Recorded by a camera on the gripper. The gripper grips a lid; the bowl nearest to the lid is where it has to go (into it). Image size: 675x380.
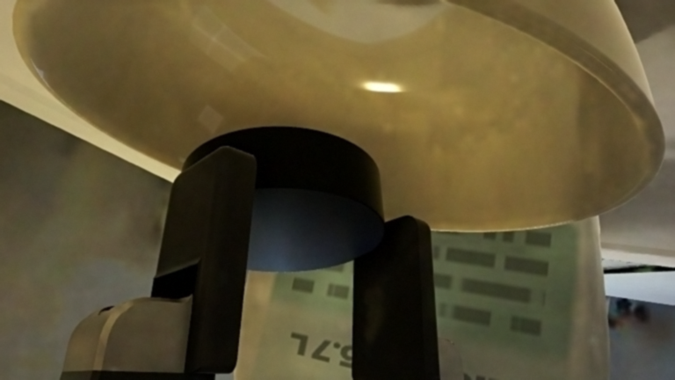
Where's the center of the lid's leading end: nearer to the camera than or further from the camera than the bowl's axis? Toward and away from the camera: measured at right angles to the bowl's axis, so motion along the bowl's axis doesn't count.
Further
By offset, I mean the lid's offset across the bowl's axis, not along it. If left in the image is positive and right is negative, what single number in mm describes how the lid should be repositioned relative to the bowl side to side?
-8.9 mm
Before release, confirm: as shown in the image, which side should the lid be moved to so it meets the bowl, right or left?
Right
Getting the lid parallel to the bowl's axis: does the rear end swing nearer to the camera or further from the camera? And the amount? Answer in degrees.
Further, 16°
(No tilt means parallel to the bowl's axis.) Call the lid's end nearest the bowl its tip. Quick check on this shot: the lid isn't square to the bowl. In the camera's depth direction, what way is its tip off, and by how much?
Away from the camera, 16°
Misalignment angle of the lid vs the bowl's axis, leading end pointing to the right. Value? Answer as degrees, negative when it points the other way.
-11
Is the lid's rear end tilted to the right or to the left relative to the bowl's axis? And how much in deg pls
Right, 11°
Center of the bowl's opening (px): [325, 157]
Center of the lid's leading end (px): [283, 184]
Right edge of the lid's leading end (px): [377, 189]
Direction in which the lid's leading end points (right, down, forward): [-0.04, -0.87, 0.49]
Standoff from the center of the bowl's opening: 8.8 mm
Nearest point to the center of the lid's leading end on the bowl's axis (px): [317, 190]
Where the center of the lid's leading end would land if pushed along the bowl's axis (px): [290, 151]
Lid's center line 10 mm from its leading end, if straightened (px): [273, 222]
